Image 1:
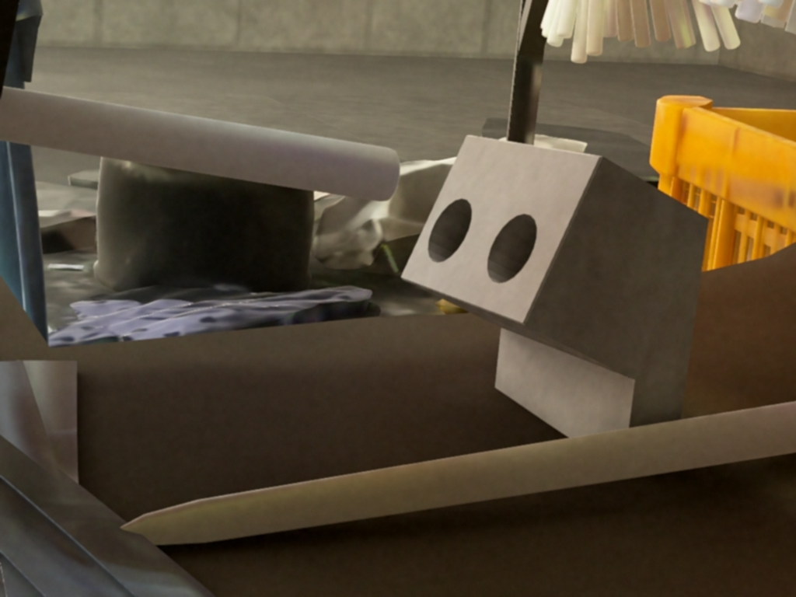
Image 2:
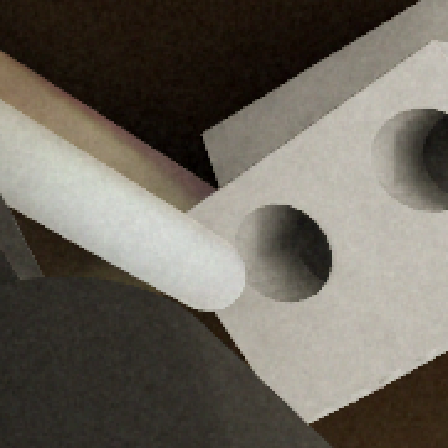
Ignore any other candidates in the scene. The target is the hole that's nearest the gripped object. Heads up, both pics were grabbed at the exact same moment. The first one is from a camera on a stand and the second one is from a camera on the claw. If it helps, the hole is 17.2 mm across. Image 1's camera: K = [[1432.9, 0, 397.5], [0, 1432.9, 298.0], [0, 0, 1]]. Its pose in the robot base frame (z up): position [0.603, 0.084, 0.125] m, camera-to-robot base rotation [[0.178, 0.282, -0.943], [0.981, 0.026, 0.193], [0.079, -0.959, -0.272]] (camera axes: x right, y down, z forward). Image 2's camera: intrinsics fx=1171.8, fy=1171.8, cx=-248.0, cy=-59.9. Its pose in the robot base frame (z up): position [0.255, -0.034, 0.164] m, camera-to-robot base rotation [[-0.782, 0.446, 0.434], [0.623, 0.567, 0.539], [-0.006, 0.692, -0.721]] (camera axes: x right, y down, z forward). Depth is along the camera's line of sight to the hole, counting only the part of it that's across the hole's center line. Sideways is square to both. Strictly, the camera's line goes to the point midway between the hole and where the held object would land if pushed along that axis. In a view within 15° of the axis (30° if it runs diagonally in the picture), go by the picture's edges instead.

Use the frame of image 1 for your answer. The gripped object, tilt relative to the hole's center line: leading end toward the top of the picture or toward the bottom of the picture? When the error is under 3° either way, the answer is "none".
Up
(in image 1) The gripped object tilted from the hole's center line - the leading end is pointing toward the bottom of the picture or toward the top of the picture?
Up
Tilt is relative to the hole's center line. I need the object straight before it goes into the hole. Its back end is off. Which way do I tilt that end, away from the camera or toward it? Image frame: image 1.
Toward the camera.
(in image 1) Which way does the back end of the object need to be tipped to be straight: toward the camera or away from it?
The back end needs to be tipped toward the camera.
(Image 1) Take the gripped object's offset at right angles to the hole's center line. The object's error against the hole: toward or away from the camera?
Away
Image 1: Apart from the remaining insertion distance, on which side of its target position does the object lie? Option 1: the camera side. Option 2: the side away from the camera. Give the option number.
2
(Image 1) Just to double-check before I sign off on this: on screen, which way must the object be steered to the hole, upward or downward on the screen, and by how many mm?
Downward, 2.0 mm
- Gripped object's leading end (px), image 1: [393, 176]
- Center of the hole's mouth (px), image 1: [511, 248]
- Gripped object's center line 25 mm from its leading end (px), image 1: [282, 158]
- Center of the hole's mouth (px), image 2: [281, 253]
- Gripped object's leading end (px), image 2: [213, 276]
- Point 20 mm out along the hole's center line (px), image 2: [236, 261]
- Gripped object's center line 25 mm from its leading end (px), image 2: [136, 231]
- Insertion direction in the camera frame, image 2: [0.70, 0.11, 0.70]
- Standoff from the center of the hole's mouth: 34.0 mm
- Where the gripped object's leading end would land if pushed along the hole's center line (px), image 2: [293, 260]
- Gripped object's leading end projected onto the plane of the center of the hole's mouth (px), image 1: [513, 239]
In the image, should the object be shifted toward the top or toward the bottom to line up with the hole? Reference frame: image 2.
Toward the top
